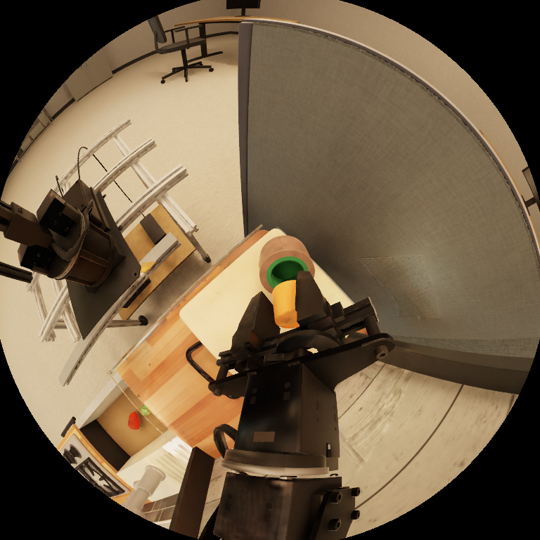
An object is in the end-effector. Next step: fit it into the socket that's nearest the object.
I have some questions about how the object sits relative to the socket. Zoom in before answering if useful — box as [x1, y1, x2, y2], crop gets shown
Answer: [250, 230, 350, 330]
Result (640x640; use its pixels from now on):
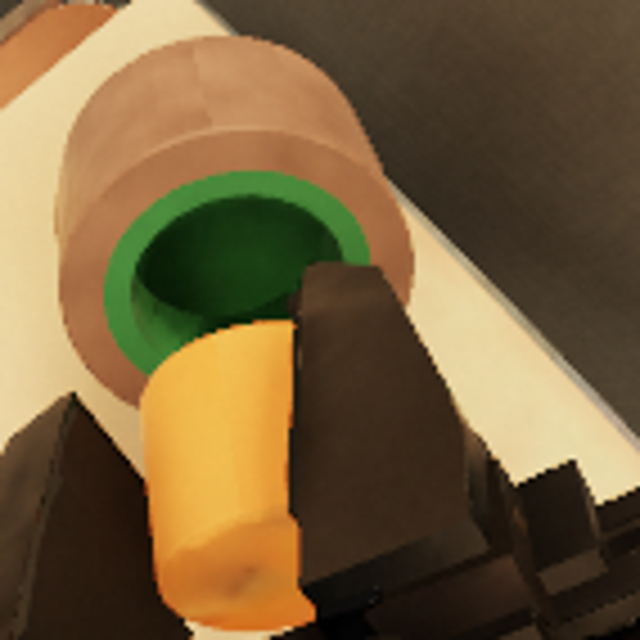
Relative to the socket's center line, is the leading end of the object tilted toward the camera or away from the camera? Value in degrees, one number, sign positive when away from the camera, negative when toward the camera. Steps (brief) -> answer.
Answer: If it were straight, the object would be seen about 38° from end-on
It's seen about 52° from end-on
Its back end leans 52 - 38 = 14° away from the camera, so its leading end points toward the camera
So: -14
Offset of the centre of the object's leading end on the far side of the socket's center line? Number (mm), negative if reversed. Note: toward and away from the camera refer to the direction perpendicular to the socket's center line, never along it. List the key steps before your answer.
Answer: Leading end at (254, 393), socket at (239, 291)
Gap along the axis ≈ 18.2 mm
Pushed straight in, it lands at (236, 309)
Its miss has a component of 17.1 px away from the camera
Scale that way ≈ 6.47 px/mm
Offset = 17.1 / 6.47 = 2.6 mm
So: 2.6
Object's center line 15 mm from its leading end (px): (273, 499)
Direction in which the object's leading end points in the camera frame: [-0.08, -0.70, 0.71]
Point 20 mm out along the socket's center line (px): (260, 384)
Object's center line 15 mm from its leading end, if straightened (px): (271, 477)
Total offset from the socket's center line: 2.8 mm
